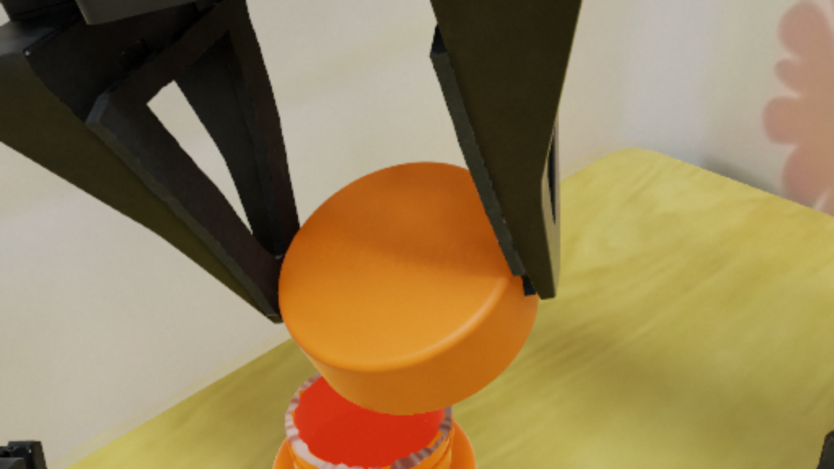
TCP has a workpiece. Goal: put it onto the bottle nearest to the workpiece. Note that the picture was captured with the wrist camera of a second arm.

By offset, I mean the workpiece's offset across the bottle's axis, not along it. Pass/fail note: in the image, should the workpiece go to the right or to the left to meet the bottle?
To the left
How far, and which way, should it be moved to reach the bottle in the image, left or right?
13.2 mm left
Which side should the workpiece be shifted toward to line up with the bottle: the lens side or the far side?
the far side
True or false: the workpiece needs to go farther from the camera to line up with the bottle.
True
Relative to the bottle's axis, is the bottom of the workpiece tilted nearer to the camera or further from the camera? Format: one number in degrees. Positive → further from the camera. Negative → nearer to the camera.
17.0
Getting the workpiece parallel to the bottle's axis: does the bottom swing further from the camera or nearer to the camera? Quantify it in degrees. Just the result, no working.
17.0 degrees nearer
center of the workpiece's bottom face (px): (421, 305)
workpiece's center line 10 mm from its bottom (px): (406, 279)
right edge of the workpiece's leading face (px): (537, 276)
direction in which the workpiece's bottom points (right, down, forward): [0.32, 0.59, 0.74]
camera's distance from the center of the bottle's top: 21.3 cm
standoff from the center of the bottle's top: 36.3 mm
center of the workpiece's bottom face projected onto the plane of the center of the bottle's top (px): (426, 428)
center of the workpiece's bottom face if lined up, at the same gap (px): (358, 289)
